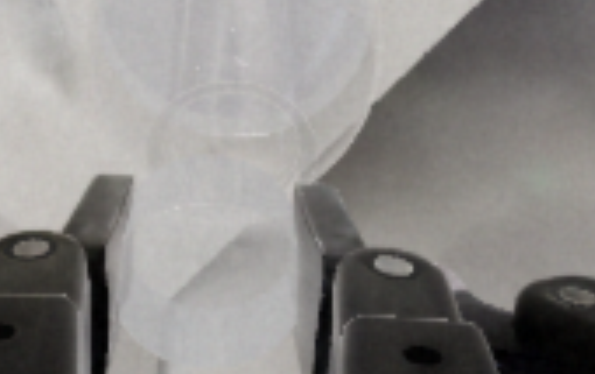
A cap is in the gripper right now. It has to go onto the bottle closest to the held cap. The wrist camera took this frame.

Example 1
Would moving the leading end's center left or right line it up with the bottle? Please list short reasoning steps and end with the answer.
Leading end at (210, 235), bottle at (230, 160)
Gap along the axis ≈ 23.5 mm
Pushed straight on, it lands at (214, 158)
Its miss has a component of 16.3 px left
Scale that way ≈ 5.18 px/mm
Offset = 16.3 / 5.18 = 3.1 mm
Answer: Right
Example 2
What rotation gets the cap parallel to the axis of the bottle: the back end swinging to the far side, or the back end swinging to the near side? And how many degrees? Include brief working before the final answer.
If it were straight, the cap would be seen about 39° from end-on
It's seen about 28° from end-on
Its back end leans 39 - 28 = 11° to the near side, so its leading end points to the far side
Answer: 11 deg to the far side
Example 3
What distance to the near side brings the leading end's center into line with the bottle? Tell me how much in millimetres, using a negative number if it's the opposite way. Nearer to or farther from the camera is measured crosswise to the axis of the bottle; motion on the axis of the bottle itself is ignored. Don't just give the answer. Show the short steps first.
Leading end at (210, 235), bottle at (230, 160)
Gap along the axis ≈ 23.5 mm
Pushed straight on, it lands at (214, 158)
Its miss has a component of 1.9 px to the near side
Scale that way ≈ 4.29 px/mm
Offset = 1.9 / 4.29 = 0.4 mm
Answer: -0.4
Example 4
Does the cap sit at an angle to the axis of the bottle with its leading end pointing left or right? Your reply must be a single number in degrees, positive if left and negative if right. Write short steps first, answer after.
Leading end at (210, 235)
10 mm back along its center line: (208, 264)
If it were straight, that would be at (207, 274)
The difference has a component of 0.6 px right
At about 6.31 px/mm, that's 0.6 / 6.31 = 0.1 mm
Its back end leans asin(0.1 / 10) = 1° that way, so its leading end points left
Answer: 1
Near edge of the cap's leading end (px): (212, 154)
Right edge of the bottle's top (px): (317, 164)
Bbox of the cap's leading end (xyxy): [123, 154, 297, 309]
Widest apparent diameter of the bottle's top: 171 px
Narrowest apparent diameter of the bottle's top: 141 px
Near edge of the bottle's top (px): (234, 84)
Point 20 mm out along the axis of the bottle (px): (229, 225)
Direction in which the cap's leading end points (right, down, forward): [0.03, -0.39, 0.92]
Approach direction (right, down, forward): [0.04, -0.57, 0.82]
